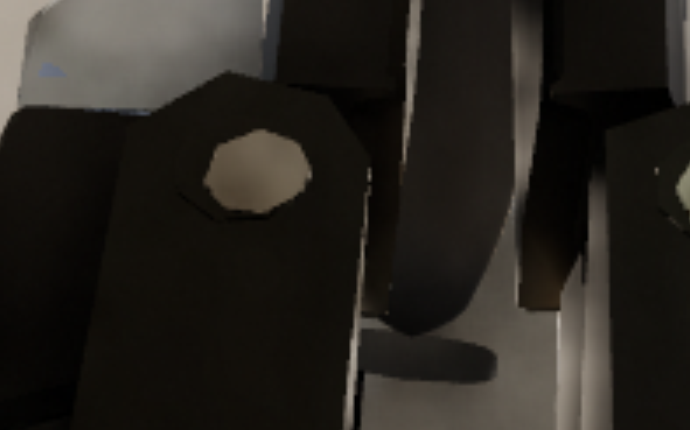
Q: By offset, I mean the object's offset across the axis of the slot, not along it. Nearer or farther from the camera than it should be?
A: farther
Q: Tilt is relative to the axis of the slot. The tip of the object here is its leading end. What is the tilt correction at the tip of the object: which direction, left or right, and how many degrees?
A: Left, 5.7°
